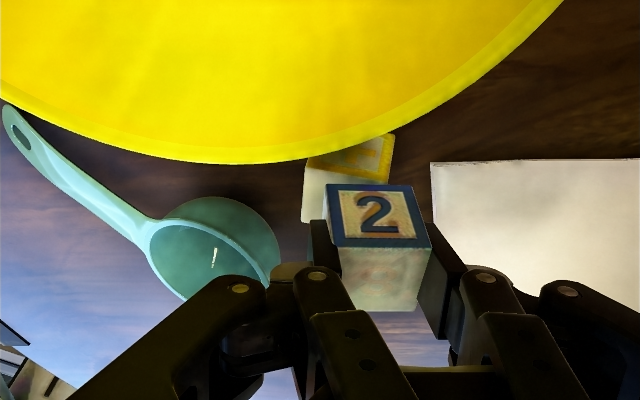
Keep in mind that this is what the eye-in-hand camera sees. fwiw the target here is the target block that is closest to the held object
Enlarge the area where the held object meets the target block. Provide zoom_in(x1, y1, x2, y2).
zoom_in(200, 90, 450, 340)
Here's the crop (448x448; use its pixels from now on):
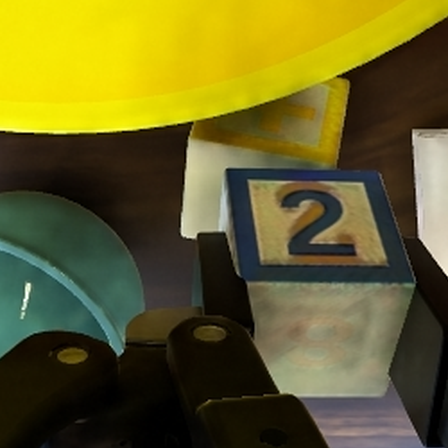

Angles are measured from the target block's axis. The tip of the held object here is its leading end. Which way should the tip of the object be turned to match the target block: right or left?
Right

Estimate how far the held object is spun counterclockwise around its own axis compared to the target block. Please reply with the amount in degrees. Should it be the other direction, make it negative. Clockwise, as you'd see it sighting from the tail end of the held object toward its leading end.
1

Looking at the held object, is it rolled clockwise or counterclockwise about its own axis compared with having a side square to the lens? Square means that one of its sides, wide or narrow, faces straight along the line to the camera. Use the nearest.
clockwise

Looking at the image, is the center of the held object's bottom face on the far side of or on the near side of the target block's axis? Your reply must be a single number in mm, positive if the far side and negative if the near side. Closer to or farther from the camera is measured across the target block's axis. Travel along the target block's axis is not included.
-2.4

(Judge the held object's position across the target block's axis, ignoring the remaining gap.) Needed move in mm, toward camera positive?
-2.4 mm

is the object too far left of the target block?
no

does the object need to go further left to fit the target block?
yes

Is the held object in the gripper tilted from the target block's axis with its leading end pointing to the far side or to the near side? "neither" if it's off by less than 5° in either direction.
far side

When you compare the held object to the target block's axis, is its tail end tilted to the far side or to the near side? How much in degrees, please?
near side, 6°
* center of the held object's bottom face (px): (293, 226)
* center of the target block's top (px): (252, 204)
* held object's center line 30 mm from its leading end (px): (314, 342)
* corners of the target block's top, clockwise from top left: (185, 136), (337, 165), (313, 265), (178, 238)
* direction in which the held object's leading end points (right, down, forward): [-0.06, -0.64, 0.76]
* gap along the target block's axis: 6.0 mm
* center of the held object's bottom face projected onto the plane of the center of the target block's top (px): (297, 205)
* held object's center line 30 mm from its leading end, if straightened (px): (270, 348)
